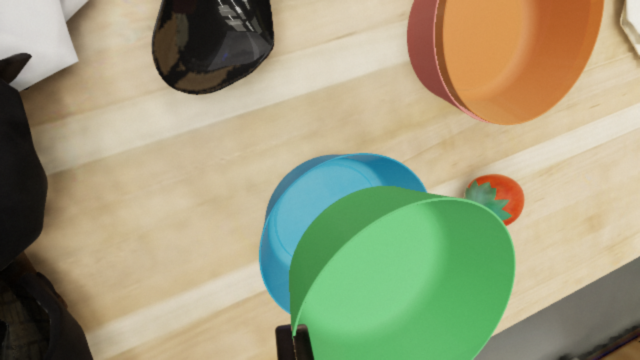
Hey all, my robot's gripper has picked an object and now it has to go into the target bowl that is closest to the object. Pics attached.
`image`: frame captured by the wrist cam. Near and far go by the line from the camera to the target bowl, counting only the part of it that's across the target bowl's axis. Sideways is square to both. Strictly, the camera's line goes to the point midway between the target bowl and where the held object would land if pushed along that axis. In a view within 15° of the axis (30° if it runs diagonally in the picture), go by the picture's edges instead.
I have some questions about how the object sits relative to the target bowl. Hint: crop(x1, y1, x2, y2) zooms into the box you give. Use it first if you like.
crop(140, 10, 490, 360)
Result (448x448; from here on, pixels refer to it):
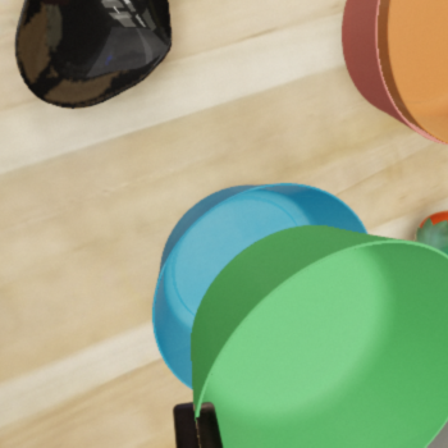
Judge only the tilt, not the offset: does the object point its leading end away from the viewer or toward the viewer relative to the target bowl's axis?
Toward
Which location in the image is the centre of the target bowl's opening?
(272, 300)
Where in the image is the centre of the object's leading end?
(290, 322)
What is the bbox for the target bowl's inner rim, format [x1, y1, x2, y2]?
[156, 187, 373, 400]
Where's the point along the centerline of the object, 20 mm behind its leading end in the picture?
(313, 348)
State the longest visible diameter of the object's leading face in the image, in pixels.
210 px
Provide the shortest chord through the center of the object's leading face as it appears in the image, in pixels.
158 px
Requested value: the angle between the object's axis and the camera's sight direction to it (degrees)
44 degrees
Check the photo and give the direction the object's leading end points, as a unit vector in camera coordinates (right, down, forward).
[-0.35, -0.33, 0.88]
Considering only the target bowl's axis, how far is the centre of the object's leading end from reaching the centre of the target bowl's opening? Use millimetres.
19.8 mm
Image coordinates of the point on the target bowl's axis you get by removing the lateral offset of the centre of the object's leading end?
(290, 320)
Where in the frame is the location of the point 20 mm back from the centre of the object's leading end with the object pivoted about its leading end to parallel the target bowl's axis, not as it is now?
(312, 346)
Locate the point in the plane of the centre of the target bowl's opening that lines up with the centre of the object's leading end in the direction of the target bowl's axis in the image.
(273, 302)
